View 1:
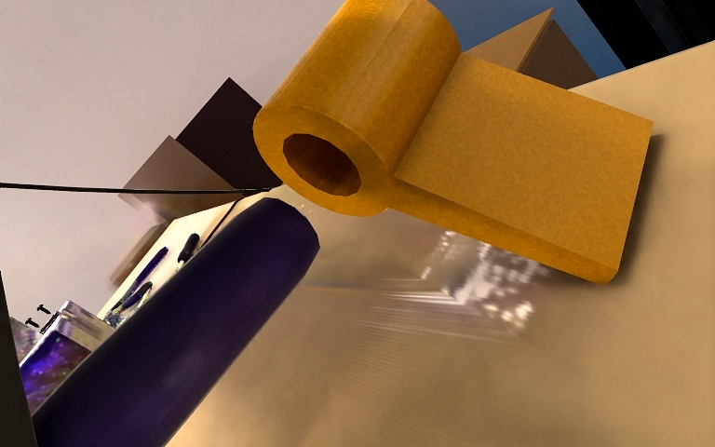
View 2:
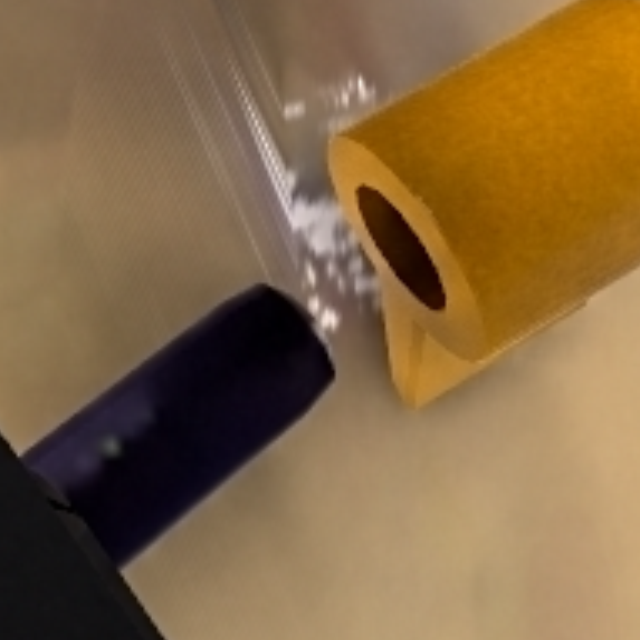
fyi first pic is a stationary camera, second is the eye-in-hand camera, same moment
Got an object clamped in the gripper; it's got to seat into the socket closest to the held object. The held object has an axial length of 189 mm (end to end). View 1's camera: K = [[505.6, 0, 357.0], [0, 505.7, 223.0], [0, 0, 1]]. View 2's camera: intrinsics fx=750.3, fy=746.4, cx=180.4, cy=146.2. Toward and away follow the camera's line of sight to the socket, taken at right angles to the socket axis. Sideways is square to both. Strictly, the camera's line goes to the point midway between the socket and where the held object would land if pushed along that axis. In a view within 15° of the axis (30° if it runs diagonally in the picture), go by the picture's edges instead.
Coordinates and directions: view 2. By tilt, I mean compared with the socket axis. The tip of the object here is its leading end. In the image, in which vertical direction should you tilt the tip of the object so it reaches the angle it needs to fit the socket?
Down

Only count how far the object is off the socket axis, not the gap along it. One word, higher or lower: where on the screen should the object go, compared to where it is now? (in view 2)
higher

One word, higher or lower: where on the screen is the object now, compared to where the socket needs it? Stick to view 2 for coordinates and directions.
lower

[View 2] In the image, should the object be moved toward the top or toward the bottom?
Top

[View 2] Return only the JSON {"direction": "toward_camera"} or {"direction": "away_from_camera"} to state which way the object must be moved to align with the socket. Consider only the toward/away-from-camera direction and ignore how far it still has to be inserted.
{"direction": "toward_camera"}

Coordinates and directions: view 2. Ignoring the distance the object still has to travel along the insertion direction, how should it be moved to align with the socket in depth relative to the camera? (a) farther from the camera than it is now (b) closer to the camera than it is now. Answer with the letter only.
b

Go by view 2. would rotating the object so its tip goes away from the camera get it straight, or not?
no

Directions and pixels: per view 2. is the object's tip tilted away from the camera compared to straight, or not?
yes

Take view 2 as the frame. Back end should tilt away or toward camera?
away
